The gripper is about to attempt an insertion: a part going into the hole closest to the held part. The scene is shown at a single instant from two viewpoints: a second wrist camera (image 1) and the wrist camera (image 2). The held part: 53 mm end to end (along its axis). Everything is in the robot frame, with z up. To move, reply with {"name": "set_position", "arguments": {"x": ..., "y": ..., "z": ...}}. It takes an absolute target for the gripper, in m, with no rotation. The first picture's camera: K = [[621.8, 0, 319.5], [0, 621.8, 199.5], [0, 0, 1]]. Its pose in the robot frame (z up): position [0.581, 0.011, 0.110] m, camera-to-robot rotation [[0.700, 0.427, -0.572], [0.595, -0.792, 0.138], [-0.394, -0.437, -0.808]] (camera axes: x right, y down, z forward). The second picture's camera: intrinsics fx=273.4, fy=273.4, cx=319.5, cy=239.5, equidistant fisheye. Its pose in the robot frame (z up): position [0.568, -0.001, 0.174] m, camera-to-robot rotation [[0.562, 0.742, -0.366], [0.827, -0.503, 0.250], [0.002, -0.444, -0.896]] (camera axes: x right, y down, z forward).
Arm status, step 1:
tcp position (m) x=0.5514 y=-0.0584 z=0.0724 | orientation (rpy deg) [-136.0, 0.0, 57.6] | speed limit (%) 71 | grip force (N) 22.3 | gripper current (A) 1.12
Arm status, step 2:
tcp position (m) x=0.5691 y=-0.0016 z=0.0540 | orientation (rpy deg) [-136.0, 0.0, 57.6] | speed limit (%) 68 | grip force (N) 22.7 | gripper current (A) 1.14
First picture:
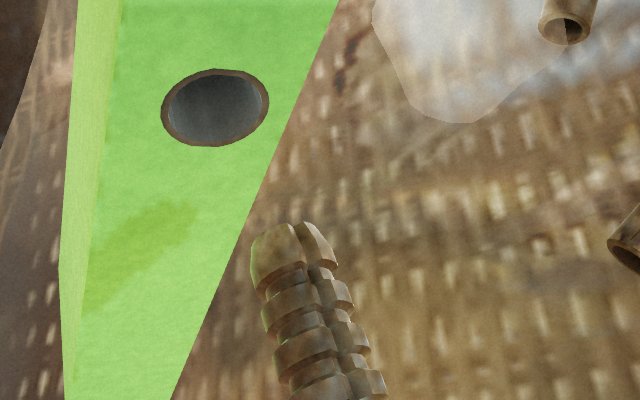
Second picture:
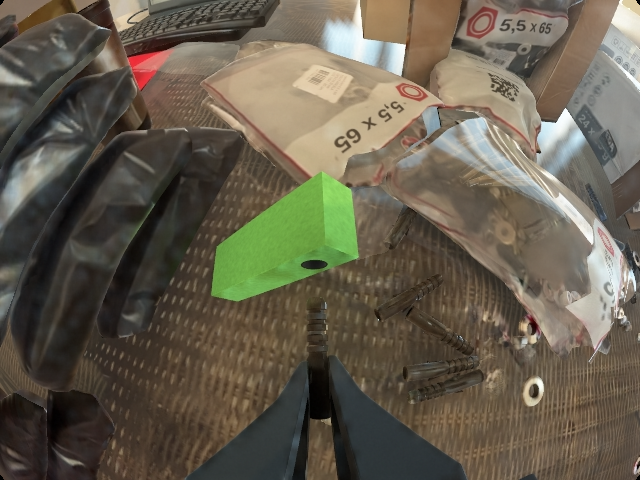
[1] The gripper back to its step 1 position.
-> {"name": "set_position", "arguments": {"x": 0.5514, "y": -0.0584, "z": 0.0724}}
